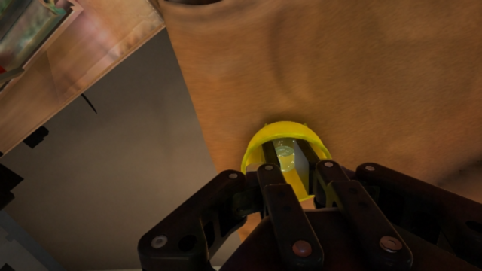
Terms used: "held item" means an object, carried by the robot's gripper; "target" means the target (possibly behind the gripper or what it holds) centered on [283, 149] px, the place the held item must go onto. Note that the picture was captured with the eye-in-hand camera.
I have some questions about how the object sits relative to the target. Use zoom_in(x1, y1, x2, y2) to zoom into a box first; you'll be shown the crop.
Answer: zoom_in(230, 110, 330, 210)
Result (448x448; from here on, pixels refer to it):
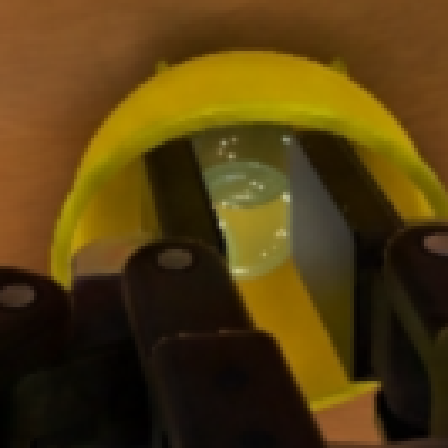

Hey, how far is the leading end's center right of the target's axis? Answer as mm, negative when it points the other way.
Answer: -2

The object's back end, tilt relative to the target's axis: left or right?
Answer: right

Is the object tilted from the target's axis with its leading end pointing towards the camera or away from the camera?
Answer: away

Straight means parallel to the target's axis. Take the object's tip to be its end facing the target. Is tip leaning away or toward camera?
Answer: away

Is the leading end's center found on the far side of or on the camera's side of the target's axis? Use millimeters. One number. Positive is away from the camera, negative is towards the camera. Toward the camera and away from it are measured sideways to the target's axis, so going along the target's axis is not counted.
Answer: 3

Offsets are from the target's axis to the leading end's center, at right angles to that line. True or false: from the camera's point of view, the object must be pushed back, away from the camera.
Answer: False

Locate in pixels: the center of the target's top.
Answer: (241, 178)

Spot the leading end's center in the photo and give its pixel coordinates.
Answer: (235, 213)

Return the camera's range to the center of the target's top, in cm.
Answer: 18.3 cm

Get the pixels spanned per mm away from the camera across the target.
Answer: 5.0

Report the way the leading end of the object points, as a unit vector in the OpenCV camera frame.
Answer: [-0.03, -0.36, 0.93]

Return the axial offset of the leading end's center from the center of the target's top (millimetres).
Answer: 6 mm

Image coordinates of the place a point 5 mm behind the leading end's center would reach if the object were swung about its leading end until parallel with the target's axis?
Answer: (237, 233)

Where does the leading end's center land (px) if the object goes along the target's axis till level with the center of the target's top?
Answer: (233, 193)
